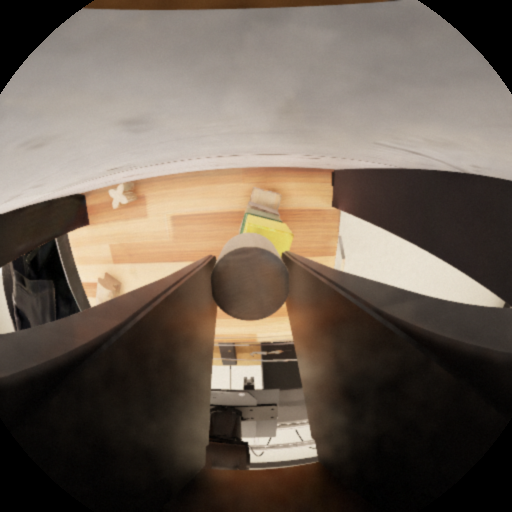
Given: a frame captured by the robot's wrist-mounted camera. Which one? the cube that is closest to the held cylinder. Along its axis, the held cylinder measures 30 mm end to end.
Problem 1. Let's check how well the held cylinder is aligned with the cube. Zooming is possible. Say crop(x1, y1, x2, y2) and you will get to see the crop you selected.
crop(180, 180, 320, 320)
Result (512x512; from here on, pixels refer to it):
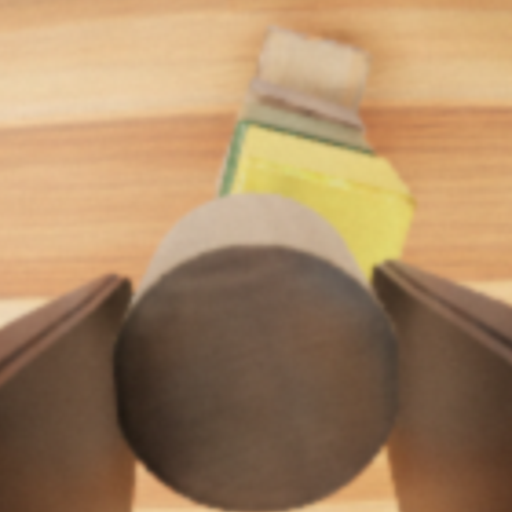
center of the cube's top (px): (309, 262)
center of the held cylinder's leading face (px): (253, 298)
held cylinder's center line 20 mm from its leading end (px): (255, 352)
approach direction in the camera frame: [-0.02, -0.36, 0.93]
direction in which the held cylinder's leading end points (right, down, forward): [-0.04, -0.26, 0.96]
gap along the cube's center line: 24 mm
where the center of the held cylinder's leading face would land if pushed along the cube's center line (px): (254, 241)
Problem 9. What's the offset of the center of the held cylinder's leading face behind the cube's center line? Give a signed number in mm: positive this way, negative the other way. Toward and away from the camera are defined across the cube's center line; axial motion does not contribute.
-4
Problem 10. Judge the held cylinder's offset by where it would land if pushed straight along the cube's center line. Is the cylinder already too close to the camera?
Yes
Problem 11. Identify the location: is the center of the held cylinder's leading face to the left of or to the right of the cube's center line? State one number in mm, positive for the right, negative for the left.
-9
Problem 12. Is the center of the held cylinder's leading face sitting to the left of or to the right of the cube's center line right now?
left
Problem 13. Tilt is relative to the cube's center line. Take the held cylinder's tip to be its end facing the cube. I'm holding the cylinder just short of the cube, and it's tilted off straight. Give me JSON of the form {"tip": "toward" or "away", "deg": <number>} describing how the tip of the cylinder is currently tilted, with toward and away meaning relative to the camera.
{"tip": "away", "deg": 6}
